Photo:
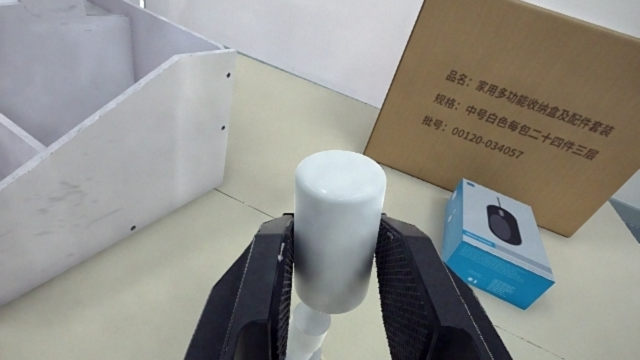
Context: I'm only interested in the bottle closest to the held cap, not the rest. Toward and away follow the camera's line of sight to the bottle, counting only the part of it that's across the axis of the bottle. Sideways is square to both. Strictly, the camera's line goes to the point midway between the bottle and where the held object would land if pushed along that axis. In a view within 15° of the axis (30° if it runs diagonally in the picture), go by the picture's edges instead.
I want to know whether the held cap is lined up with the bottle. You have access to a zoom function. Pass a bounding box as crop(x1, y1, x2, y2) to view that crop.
crop(200, 50, 510, 360)
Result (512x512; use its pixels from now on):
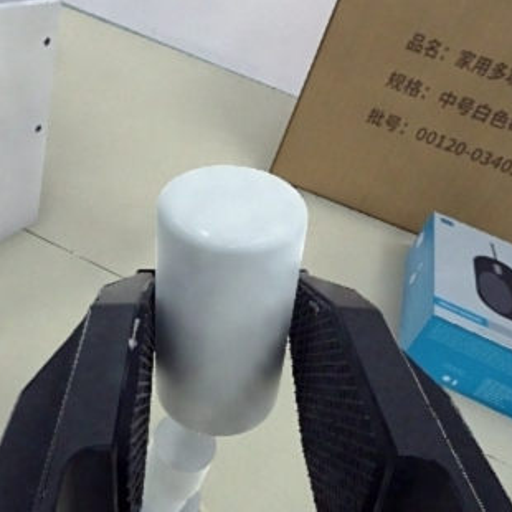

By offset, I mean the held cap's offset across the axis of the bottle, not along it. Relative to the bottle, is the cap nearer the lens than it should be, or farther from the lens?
Nearer

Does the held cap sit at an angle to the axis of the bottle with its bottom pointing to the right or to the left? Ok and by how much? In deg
right, 12.4°

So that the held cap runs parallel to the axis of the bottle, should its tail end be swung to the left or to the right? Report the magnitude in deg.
right, 12.4°
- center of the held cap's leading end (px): (216, 382)
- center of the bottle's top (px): (186, 438)
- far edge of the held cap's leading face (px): (234, 339)
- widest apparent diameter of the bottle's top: 66 px
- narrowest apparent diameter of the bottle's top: 57 px
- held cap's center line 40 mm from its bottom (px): (231, 210)
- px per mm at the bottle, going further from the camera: 4.0
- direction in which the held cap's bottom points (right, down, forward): [-0.04, 0.83, 0.55]
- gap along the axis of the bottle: 23 mm
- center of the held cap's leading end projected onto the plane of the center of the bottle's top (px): (187, 446)
